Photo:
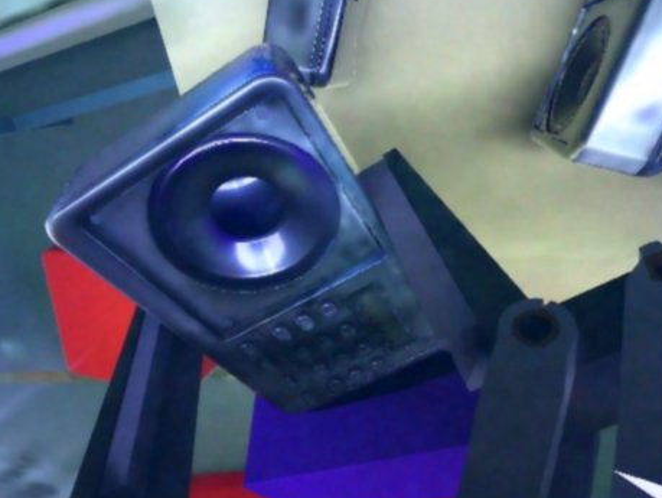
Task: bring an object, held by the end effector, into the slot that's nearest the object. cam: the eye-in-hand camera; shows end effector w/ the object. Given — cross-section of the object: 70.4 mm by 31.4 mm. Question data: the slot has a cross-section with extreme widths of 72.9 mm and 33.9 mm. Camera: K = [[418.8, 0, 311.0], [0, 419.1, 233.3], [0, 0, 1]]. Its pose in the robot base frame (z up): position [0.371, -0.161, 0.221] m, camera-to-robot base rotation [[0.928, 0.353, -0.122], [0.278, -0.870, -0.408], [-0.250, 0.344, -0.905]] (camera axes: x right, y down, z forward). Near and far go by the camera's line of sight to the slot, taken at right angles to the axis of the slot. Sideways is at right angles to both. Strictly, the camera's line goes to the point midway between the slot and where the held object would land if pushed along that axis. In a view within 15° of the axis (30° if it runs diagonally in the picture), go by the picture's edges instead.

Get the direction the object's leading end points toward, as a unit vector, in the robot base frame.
[0.63, -0.65, -0.41]
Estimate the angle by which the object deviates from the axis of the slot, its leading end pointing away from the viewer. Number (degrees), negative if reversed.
-0.2
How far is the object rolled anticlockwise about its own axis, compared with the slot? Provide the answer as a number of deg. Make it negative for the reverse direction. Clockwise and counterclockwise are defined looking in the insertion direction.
+11.1
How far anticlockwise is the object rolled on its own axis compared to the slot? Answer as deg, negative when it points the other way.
+11.1
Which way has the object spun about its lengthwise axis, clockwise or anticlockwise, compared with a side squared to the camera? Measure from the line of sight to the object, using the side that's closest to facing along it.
clockwise
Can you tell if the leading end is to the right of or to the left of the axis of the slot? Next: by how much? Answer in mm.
right, 0.4 mm
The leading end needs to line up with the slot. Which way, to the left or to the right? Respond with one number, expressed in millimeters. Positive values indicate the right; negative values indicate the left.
-0.4
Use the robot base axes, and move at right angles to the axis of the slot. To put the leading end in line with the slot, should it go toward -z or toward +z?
-z
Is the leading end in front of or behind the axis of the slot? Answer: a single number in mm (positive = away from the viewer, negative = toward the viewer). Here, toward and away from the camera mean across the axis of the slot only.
-8.4
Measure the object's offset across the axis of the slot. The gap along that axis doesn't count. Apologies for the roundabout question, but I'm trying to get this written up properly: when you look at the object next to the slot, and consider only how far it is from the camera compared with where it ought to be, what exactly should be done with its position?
Move it farther from the camera
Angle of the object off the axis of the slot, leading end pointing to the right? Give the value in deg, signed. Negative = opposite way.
-1.0
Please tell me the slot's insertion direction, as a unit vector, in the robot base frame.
[0.64, -0.64, -0.43]
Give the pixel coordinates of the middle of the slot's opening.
(365, 360)
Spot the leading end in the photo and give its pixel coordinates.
(361, 354)
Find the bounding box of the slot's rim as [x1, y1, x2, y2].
[290, 301, 459, 418]
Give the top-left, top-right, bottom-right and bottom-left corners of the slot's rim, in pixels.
(294, 347), (441, 301), (459, 377), (290, 418)
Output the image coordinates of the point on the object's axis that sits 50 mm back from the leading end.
(291, 277)
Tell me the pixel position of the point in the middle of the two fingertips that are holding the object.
(274, 230)
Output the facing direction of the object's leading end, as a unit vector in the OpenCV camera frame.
[0.51, 0.65, 0.56]
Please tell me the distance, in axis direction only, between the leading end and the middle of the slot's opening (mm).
14.9 mm
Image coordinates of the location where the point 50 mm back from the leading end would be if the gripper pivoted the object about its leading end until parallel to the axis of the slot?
(289, 279)
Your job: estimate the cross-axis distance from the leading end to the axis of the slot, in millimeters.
8.4 mm
